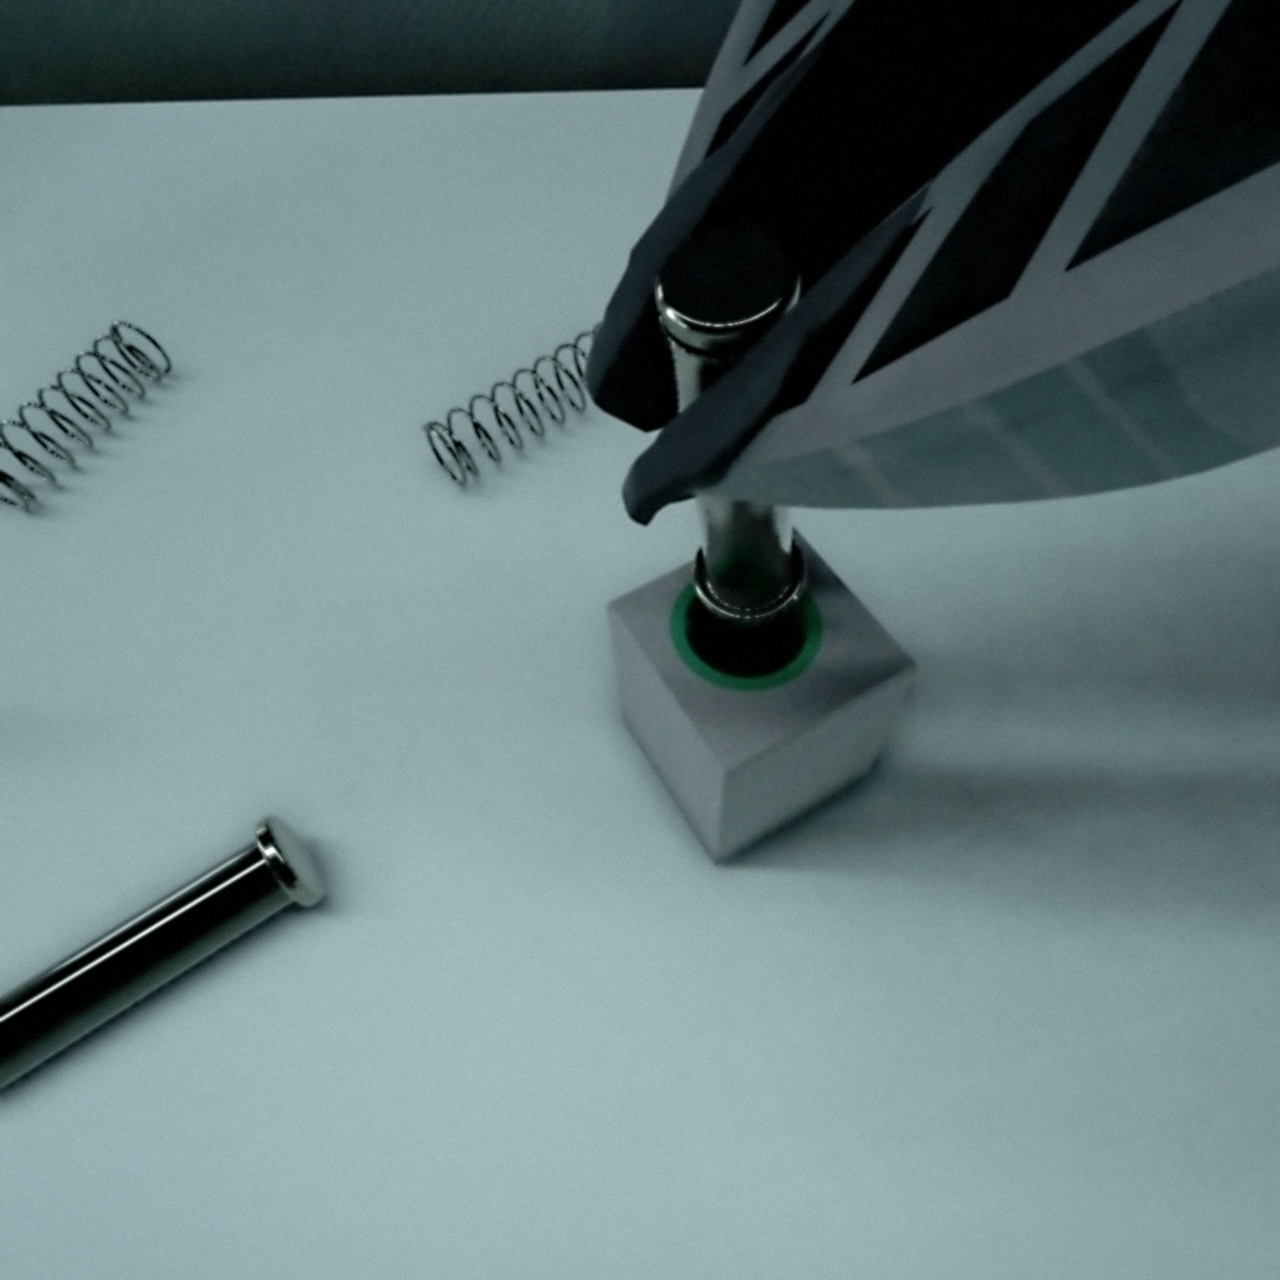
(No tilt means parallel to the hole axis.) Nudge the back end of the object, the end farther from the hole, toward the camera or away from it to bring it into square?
Away from it
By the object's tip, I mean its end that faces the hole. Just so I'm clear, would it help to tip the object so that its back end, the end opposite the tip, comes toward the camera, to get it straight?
No
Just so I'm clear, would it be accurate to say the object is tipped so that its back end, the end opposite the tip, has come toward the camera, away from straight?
Yes
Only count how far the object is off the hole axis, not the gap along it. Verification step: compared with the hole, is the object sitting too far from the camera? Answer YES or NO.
YES
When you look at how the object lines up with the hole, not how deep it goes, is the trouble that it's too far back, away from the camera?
Yes
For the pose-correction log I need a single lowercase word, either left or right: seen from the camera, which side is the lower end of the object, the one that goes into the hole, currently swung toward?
right
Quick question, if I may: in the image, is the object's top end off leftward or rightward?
It is off 4° leftward.
